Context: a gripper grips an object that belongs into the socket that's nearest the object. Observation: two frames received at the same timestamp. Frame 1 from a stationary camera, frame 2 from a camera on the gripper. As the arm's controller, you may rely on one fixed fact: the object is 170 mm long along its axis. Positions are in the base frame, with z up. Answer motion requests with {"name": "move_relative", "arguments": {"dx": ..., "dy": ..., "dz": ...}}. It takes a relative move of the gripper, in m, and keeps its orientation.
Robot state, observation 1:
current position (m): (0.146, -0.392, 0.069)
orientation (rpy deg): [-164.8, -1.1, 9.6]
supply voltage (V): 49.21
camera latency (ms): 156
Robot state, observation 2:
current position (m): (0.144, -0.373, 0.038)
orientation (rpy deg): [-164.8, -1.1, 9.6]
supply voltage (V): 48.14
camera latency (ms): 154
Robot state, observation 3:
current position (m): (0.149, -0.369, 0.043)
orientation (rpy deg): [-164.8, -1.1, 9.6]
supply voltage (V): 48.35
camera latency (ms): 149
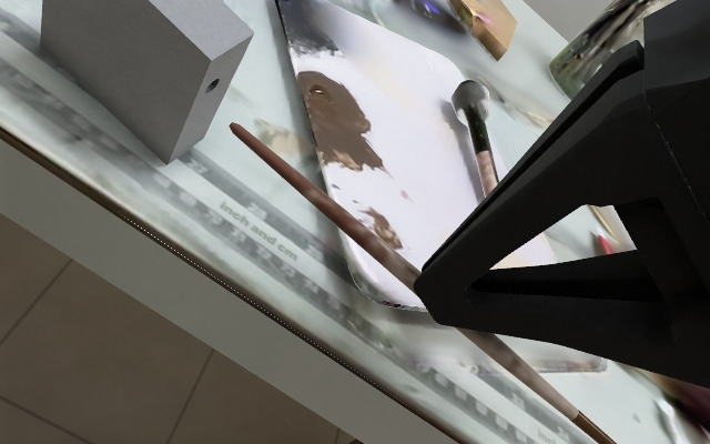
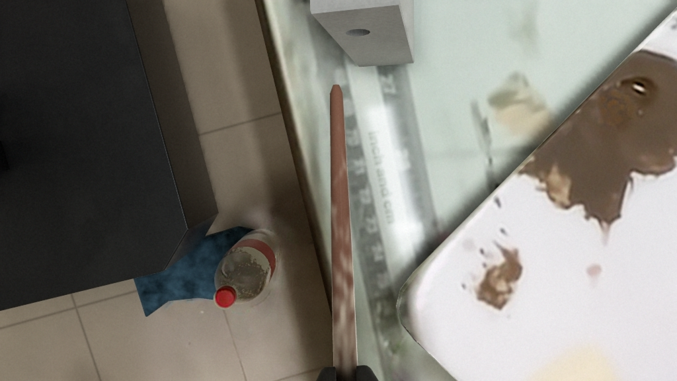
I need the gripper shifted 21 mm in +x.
{"name": "move_relative", "arguments": {"dx": 0.021, "dy": 0.000, "dz": 0.000}}
